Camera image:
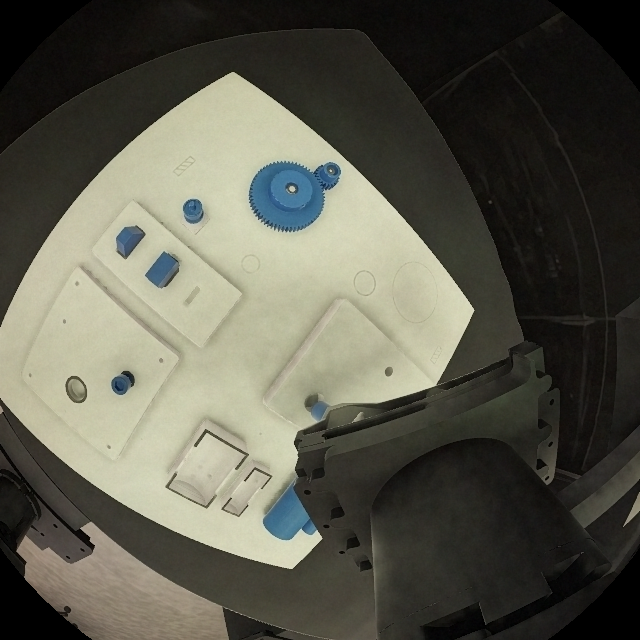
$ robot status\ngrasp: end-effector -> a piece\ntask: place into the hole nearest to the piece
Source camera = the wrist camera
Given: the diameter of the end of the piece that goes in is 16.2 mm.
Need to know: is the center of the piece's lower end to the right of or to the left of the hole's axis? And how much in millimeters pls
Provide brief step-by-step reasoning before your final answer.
Leading end at (320, 410), hole at (314, 402)
Gap along the axis ≈ 11.5 mm
Pushed straight in, it lands at (315, 406)
Its miss has a component of 0.6 px to the right
Scale that way ≈ 1.19 px/mm
Offset = 0.6 / 1.19 = 0.5 mm
Final answer: Right, 0.5 mm
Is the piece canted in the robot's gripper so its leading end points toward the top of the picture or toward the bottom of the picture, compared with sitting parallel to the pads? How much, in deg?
Can't tell exactly from this view: probably between 9 degrees up and 23 degrees down. I'd look again from closer, or from another side.
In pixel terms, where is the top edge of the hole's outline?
(314, 392)
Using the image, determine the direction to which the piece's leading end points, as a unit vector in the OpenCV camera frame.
[-0.36, 0.05, 0.93]
